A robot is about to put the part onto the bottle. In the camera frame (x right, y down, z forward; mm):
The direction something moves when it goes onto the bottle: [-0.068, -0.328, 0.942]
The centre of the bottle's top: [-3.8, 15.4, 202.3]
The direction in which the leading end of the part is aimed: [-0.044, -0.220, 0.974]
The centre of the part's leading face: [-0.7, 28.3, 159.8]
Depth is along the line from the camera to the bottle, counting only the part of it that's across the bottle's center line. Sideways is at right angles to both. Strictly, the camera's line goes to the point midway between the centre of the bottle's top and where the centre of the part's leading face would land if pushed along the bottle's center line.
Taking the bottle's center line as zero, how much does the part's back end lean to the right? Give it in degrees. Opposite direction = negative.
-1
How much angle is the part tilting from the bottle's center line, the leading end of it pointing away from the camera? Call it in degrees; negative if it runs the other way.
7
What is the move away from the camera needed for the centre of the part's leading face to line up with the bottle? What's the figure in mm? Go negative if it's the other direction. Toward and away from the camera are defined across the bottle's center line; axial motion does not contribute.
1.7
